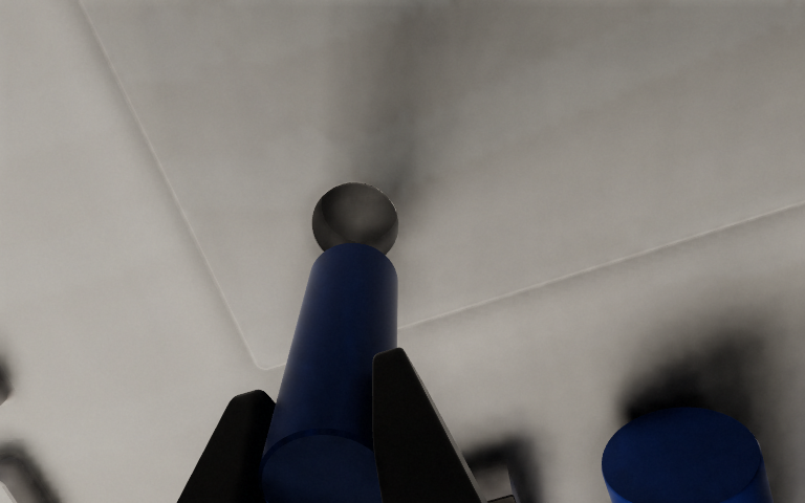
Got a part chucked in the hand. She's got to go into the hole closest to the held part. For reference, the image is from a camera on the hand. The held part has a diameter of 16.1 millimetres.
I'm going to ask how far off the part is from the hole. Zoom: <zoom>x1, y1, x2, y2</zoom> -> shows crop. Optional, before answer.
<zoom>170, 63, 610, 503</zoom>
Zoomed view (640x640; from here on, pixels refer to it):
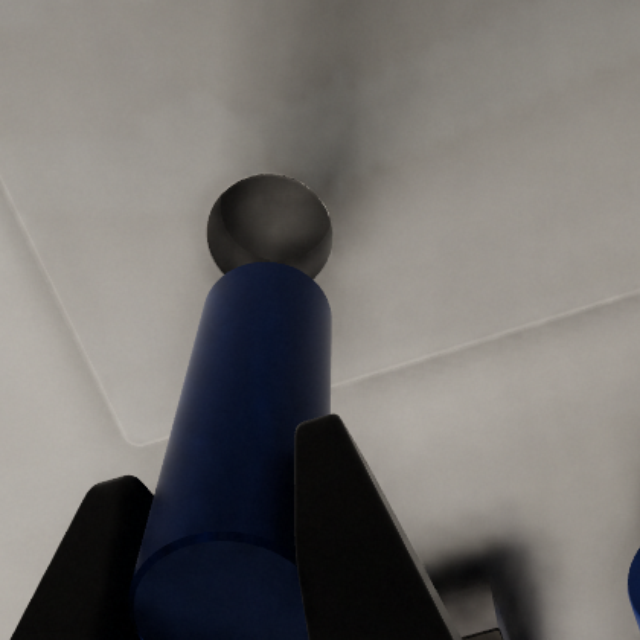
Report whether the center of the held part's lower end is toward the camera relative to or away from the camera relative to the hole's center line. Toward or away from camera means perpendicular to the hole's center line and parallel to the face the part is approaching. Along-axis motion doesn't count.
Away
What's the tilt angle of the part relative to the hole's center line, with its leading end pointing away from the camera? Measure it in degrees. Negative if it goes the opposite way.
-5.6
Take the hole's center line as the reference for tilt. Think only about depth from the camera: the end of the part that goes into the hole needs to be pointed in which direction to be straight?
Away from the camera
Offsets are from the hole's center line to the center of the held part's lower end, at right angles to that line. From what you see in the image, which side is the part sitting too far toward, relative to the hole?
The right
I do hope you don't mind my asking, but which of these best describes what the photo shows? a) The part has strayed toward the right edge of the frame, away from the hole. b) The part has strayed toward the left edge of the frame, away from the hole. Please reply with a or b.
a
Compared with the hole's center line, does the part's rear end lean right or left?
Right
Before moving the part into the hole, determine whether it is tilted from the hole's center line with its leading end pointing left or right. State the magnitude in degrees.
2.1° left
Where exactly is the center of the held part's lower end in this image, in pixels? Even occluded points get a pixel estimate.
(267, 318)
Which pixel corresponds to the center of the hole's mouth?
(269, 235)
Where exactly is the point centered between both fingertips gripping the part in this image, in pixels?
(225, 479)
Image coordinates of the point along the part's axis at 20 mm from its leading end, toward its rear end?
(255, 407)
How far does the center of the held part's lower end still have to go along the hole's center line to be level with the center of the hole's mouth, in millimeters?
12 mm
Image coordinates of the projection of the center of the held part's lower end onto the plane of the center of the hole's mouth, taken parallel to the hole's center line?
(274, 282)
